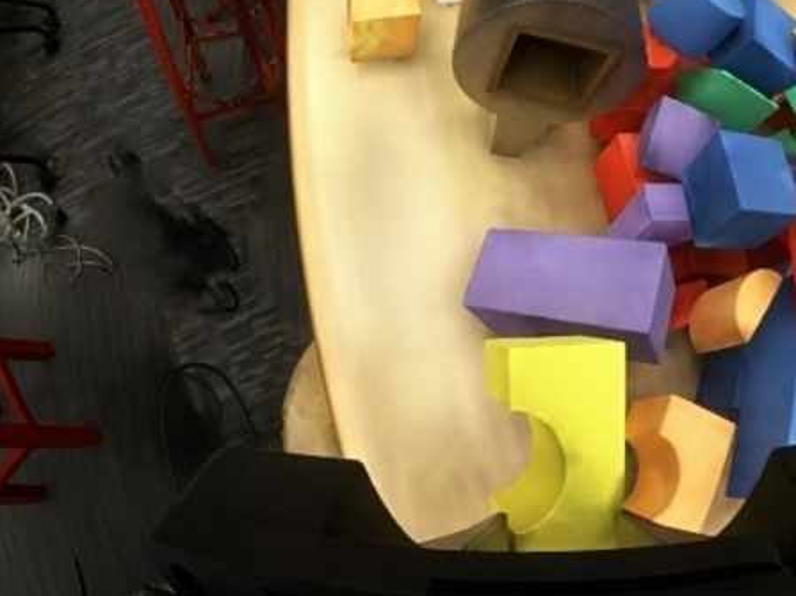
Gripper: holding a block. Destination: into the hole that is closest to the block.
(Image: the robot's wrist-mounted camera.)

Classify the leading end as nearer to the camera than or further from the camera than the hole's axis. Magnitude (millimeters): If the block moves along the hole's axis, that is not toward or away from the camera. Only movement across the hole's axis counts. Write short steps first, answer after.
Leading end at [550, 340], hole at [550, 71]
Gap along the axis ≈ 109.5 mm
Pushed straight in, it lands at [548, 70]
Its miss has a component of 0.7 px nearer to the camera
Scale that way ≈ 1.55 px/mm
Offset = 0.7 / 1.55 = 0.5 mm
Answer: 0.5 mm nearer
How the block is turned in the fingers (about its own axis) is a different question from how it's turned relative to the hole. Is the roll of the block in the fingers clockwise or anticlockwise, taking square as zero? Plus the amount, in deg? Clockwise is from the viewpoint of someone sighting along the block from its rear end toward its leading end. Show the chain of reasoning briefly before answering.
Across its leading end, its midline runs from [495, 342] to [602, 338]
Square in the fingers, that would run from [494, 341] to [607, 339]
So it's rolled about 19° clockwise
Answer: 19° clockwise
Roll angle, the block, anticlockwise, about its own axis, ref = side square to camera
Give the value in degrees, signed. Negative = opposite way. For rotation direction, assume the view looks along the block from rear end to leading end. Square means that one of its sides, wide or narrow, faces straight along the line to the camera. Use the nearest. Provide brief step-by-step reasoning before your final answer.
Across its leading end, its midline runs from [495, 342] to [602, 338]
Square to the camera, that would run from [494, 341] to [607, 339]
So it's rolled about 19° clockwise
Answer: -19
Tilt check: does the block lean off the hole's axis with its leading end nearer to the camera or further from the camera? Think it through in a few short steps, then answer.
If it were straight, the block would be seen about 80° from end-on
It's seen about 94° from end-on
Its rear end leans 94 - 80 = 14° further from the camera, so its leading end points nearer to the camera
Answer: nearer
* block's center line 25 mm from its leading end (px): [552, 416]
